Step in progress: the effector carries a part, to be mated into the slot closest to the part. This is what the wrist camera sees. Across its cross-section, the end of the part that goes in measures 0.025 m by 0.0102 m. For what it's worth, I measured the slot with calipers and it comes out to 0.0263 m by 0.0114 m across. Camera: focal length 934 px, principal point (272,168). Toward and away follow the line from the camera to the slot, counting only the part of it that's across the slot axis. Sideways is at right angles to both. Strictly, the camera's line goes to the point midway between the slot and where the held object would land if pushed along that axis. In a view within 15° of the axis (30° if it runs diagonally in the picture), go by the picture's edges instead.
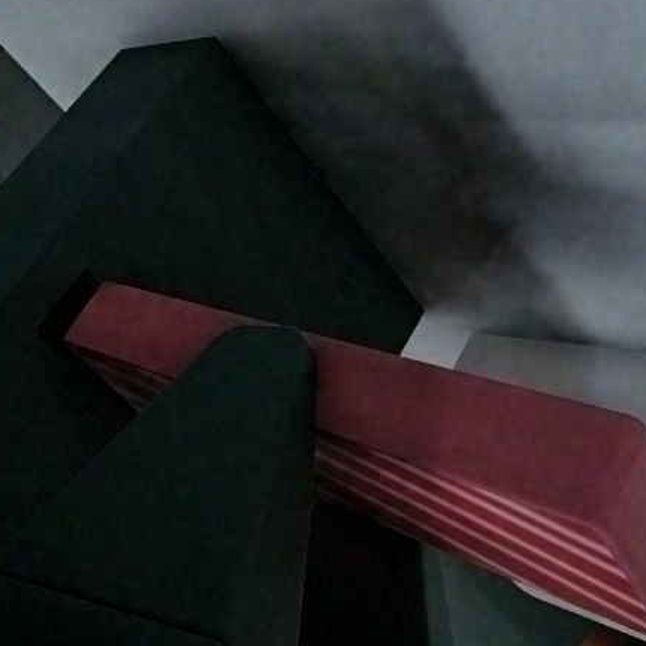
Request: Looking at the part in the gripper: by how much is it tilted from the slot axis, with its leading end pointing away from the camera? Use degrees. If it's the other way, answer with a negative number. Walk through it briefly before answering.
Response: If it were straight, the part would be seen about 35° from end-on
It's seen about 40° from end-on
Its rear end leans 40 - 35 = 5° further from the camera, so its leading end points nearer to the camera
=> -5

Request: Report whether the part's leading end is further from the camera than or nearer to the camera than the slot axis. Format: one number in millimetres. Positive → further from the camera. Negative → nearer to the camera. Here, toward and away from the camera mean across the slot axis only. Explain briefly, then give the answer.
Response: Leading end at (132,358), slot at (119,354)
Gap along the axis ≈ 3.4 mm
Pushed straight in, it lands at (119,354)
Its miss has a component of 0.4 px nearer to the camera
Scale that way ≈ 5.75 px/mm
Offset = 0.4 / 5.75 = 0.1 mm
=> -0.1

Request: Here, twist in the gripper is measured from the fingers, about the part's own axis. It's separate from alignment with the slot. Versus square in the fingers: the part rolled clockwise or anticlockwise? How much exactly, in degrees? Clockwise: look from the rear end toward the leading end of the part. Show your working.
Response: Across its leading end, its midline runs from (111,388) to (152,329)
Square in the fingers, that would run from (112,389) to (151,329)
So it's rolled about 1° clockwise
=> Clockwise, 1°

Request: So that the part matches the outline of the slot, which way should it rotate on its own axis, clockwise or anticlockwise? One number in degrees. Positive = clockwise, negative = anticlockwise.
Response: 1

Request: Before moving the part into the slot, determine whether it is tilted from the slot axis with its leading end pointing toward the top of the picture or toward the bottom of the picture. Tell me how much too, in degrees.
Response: Up, 1°

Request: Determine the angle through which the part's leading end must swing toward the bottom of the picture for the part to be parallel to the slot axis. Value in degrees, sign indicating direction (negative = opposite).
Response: 1

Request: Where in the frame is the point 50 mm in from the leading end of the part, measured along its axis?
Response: (422,457)

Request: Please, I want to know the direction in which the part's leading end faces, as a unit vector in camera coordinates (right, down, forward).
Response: [-0.72, -0.07, 0.69]

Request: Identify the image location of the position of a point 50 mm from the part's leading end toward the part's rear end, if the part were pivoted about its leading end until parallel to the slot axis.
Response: (396,444)

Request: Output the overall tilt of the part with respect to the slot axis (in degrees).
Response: 6°
